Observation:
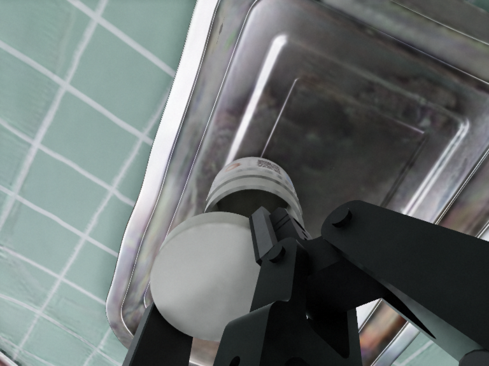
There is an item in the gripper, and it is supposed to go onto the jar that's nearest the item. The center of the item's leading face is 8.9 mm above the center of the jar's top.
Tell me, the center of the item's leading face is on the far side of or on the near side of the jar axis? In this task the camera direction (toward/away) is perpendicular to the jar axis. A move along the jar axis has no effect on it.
Far side
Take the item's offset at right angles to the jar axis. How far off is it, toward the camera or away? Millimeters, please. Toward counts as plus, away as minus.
-13.8 mm
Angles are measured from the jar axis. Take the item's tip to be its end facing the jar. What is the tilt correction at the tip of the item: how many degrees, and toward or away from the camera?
4° toward the camera
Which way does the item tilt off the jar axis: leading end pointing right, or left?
Left
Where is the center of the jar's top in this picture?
[252, 234]
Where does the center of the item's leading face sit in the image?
[219, 269]
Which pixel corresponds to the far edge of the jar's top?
[246, 277]
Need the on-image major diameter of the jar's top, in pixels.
104 px
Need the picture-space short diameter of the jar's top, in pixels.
91 px
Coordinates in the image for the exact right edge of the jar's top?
[304, 239]
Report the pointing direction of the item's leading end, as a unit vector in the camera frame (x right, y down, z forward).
[-0.04, -0.27, 0.96]
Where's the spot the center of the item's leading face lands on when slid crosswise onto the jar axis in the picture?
[251, 244]
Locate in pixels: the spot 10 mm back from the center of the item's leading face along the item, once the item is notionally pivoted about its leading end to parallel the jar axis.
[217, 285]
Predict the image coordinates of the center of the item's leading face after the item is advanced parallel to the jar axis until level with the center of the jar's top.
[221, 257]
